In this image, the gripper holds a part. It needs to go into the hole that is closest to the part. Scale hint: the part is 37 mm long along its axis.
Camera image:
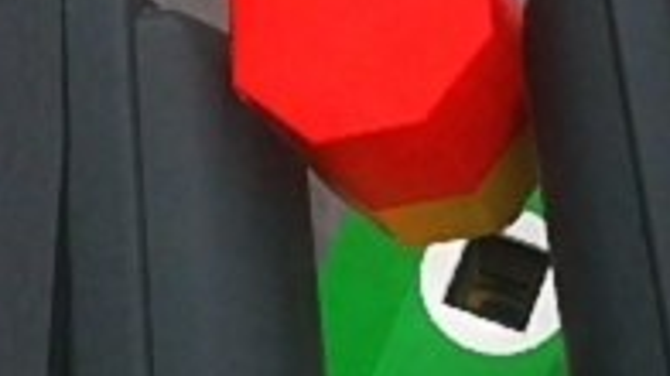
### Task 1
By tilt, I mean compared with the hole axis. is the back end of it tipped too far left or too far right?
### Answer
left
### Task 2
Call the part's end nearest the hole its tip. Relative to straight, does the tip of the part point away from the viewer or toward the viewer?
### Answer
away
